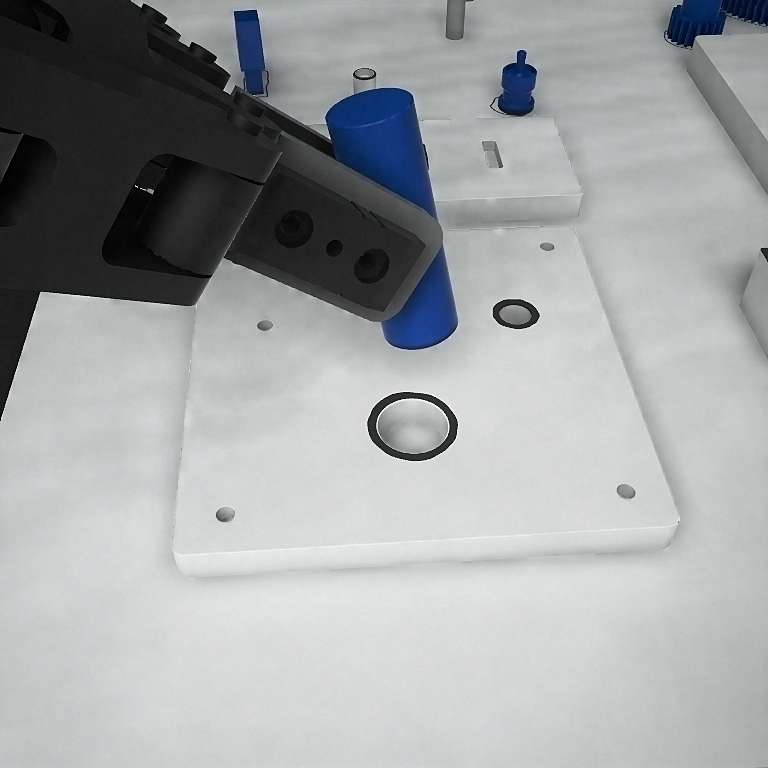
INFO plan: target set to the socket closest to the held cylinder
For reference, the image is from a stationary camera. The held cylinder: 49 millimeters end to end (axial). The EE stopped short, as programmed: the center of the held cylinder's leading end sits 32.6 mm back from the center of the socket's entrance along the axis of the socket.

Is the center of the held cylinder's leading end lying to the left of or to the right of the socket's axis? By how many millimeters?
1.0 mm right
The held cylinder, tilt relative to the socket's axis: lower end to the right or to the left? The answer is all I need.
Right
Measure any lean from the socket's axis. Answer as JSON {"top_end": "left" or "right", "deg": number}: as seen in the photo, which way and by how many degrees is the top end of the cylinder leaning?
{"top_end": "left", "deg": 12.7}
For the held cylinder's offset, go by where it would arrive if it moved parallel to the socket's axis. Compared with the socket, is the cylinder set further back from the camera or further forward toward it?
Further forward
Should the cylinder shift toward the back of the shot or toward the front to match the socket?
Toward the back
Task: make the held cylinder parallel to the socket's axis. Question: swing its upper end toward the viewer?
Yes
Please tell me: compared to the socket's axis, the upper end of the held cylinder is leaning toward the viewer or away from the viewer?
Away
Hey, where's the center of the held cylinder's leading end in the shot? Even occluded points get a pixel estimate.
(421, 327)
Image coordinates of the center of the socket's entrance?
(412, 425)
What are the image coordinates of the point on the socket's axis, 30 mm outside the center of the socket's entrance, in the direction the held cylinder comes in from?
(416, 332)
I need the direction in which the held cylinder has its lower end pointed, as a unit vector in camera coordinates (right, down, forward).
[0.21, 0.76, 0.62]
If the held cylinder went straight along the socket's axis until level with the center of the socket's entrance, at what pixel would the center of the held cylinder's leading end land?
(416, 430)
